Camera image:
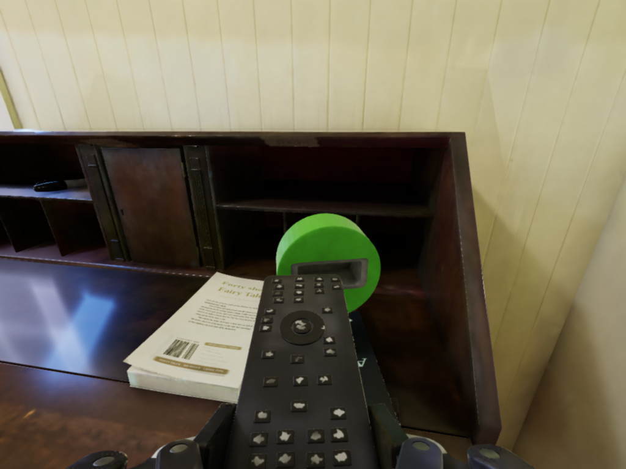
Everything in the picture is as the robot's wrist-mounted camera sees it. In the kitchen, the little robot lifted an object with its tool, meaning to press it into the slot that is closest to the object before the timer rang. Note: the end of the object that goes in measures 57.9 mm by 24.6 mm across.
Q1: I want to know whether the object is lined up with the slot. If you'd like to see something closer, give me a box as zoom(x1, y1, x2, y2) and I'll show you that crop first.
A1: zoom(120, 109, 480, 469)
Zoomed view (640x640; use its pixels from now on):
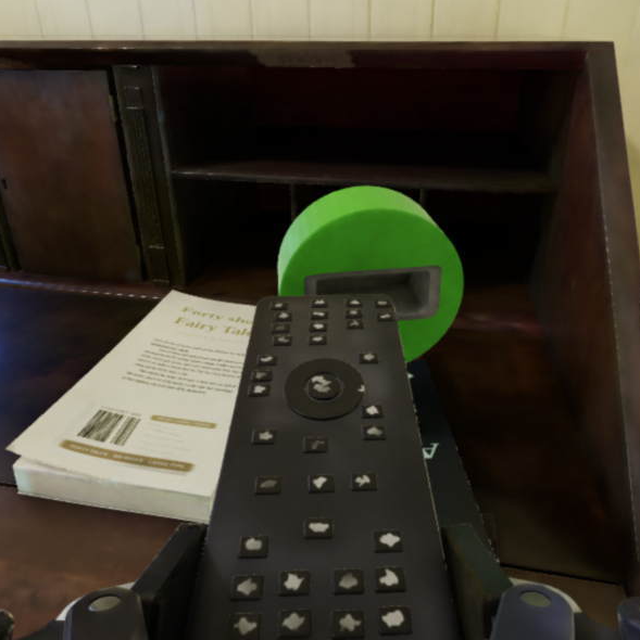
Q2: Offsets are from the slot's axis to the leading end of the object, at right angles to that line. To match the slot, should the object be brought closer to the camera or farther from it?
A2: Farther
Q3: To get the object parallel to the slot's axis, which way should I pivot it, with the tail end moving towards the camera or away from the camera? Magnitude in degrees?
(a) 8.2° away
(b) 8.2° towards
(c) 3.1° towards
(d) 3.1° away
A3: c
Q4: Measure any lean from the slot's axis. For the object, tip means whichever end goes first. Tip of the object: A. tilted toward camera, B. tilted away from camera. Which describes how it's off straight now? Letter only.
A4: A
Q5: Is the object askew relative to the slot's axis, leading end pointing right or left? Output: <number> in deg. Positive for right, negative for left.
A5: 7.5
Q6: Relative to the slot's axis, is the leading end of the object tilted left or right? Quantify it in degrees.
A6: 7.5° right
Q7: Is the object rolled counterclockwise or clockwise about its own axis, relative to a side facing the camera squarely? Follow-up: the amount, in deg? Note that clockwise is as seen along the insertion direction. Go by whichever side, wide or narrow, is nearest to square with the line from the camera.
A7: 1.7° counterclockwise
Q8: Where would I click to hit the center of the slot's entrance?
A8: (373, 297)
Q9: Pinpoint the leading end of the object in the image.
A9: (325, 314)
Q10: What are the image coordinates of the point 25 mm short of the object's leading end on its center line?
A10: (325, 354)
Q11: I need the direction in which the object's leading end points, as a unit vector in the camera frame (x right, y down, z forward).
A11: [-0.03, -0.45, 0.89]
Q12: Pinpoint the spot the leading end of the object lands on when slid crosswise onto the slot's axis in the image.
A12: (388, 335)
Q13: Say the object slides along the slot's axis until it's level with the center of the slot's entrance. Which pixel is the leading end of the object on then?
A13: (318, 278)
